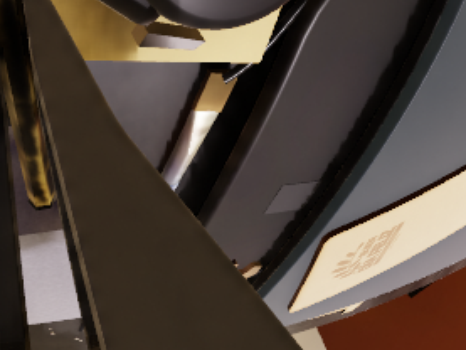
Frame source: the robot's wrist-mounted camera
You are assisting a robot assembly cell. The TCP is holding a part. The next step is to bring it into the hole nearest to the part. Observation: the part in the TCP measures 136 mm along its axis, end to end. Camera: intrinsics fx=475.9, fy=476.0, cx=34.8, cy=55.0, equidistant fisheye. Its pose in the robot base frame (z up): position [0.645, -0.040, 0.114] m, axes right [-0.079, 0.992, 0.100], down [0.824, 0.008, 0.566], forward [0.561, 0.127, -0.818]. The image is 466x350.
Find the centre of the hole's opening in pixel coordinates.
x=42, y=199
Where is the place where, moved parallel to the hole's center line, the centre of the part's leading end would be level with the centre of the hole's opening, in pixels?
x=43, y=203
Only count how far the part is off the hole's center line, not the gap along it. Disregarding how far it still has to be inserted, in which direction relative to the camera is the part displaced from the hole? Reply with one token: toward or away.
toward
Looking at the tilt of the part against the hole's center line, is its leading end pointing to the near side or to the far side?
far side
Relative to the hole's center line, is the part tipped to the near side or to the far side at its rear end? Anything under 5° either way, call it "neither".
near side
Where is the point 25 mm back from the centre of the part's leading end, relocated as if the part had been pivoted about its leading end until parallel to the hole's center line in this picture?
x=29, y=130
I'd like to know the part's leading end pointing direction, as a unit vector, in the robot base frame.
[0.97, 0.20, -0.12]
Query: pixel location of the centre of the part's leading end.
x=41, y=195
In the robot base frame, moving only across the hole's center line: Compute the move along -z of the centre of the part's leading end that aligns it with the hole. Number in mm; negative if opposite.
1.6
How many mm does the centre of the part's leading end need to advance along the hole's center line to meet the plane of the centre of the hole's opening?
3.6 mm
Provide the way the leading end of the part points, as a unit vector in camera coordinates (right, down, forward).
[0.11, 0.74, 0.67]
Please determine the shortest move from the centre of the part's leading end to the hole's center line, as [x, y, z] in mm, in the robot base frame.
[0.0, -0.1, -1.6]
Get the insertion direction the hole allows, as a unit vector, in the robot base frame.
[0.98, 0.20, 0.00]
